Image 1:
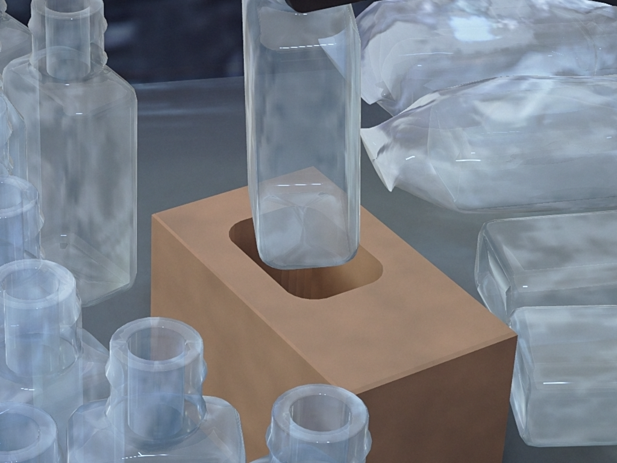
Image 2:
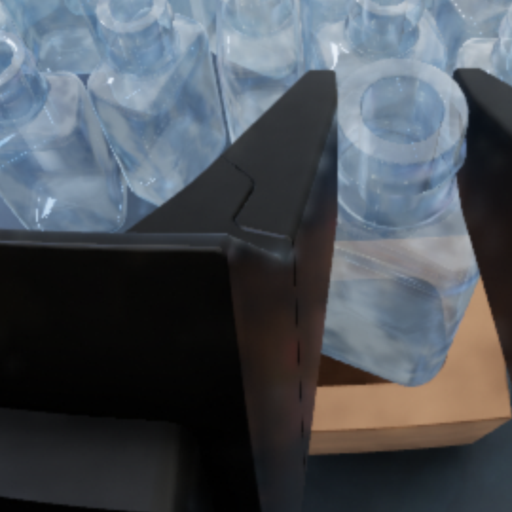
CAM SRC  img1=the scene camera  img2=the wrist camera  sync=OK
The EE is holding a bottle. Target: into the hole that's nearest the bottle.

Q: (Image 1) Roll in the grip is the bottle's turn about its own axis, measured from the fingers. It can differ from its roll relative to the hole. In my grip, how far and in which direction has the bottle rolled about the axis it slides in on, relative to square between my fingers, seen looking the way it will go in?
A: 25° clockwise
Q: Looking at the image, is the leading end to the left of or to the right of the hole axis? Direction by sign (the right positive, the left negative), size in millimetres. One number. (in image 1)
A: -0.8
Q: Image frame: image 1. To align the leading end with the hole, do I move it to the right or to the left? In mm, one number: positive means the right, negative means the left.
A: 0.8
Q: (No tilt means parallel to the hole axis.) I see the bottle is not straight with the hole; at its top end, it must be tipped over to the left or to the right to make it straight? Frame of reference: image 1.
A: It must be tipped to the right.
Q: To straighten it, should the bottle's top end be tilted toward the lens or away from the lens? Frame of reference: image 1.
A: Away from the lens, 4 degrees.
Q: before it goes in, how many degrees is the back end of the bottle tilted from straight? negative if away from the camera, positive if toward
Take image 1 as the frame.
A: +4°
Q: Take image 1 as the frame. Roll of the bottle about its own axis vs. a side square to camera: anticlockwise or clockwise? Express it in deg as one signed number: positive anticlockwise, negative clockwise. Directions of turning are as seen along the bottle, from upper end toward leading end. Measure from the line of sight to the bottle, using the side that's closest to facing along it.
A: 6
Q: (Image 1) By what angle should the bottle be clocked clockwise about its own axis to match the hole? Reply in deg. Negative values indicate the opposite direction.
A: -27
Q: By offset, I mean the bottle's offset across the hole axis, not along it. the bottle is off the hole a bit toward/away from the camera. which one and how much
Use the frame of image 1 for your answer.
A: away, 1.4 mm
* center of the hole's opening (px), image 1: (305, 251)
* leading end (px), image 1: (303, 228)
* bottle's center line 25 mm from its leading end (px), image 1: (302, 139)
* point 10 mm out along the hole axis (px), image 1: (307, 215)
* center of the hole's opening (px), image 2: (365, 330)
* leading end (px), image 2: (373, 325)
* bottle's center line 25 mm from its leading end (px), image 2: (380, 281)
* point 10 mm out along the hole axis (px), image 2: (368, 318)
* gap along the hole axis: 5.2 mm
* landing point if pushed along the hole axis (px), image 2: (372, 331)
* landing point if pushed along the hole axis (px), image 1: (302, 247)
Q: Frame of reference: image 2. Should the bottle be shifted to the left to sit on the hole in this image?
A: Yes
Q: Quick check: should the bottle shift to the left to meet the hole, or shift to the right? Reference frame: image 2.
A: It should shift to the left.
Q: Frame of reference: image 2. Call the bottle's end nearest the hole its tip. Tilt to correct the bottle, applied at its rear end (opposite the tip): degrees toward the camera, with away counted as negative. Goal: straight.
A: 4°
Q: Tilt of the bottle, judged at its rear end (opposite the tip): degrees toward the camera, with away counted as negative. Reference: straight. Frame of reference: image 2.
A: -4°
